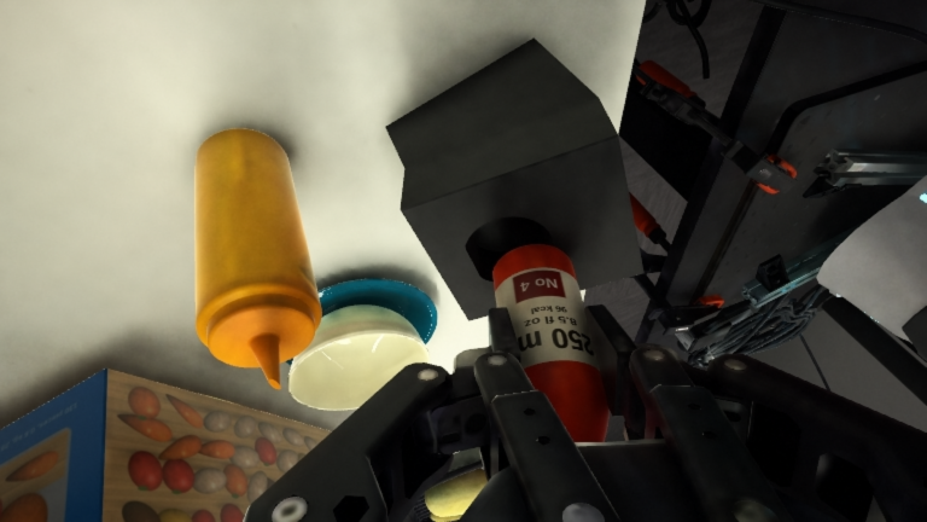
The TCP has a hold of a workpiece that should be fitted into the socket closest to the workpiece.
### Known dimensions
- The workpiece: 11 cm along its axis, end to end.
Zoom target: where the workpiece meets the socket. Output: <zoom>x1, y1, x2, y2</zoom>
<zoom>370, 130, 690, 450</zoom>
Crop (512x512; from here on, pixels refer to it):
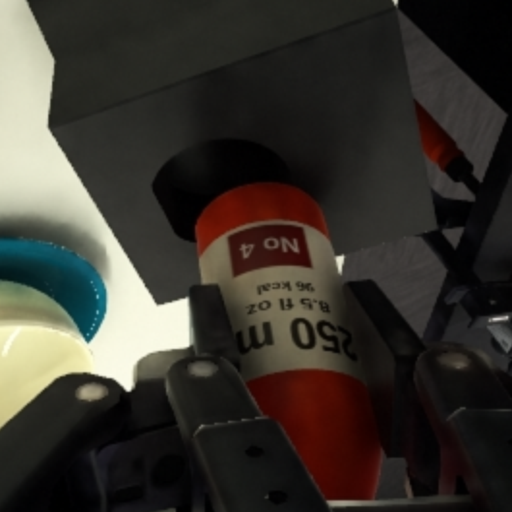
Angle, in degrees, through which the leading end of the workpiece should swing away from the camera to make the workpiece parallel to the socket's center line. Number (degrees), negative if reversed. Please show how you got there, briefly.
If it were straight, the workpiece would be seen about 45° from end-on
It's seen about 48° from end-on
Its back end leans 48 - 45 = 3° farther from the camera, so its leading end points closer to the camera
Final answer: 3
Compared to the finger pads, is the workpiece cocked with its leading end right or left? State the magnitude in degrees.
Left, 1°
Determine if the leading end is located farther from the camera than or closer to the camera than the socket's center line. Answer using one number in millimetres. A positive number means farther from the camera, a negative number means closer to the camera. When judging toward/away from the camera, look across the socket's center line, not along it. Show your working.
Leading end at (256, 221), socket at (221, 195)
Gap along the axis ≈ 3.1 mm
Pushed straight in, it lands at (255, 213)
Its miss has a component of 23.4 px farther from the camera
Scale that way ≈ 2.84 px/mm
Offset = 23.4 / 2.84 = 8.2 mm
Final answer: 8.2
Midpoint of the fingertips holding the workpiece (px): (278, 320)
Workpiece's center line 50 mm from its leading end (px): (290, 397)
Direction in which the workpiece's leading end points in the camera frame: [-0.05, -0.72, 0.69]
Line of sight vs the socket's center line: 43°
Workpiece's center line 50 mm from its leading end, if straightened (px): (287, 391)
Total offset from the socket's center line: 11.3 mm
